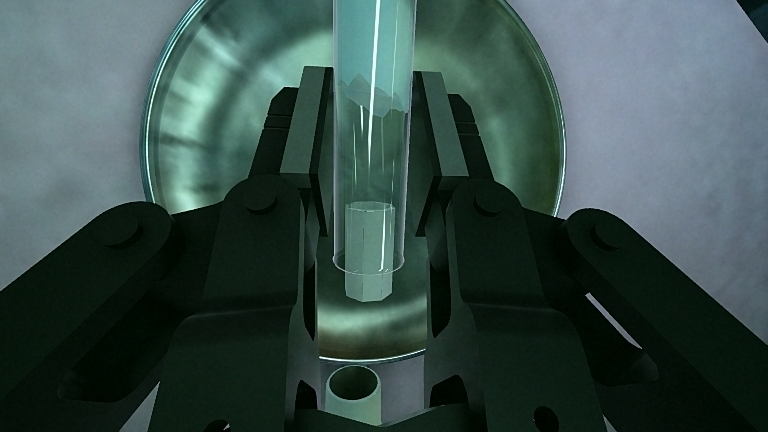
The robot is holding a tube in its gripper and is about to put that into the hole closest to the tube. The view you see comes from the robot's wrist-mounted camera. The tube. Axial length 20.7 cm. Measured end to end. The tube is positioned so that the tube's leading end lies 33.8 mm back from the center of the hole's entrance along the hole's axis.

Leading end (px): (368, 289)
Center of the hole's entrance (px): (353, 381)
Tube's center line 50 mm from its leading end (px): (372, 117)
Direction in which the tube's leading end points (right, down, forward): [-0.03, 0.97, 0.24]
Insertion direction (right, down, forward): [-0.03, 0.98, 0.17]
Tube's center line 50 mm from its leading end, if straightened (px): (372, 119)
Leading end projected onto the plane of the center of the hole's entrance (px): (365, 388)
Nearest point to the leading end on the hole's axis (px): (355, 285)
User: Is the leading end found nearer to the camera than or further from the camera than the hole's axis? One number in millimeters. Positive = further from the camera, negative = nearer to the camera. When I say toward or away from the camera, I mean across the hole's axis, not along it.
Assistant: -3
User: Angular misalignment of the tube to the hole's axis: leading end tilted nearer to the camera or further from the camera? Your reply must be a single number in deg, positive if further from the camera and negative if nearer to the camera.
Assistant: 4
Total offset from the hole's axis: 5 mm
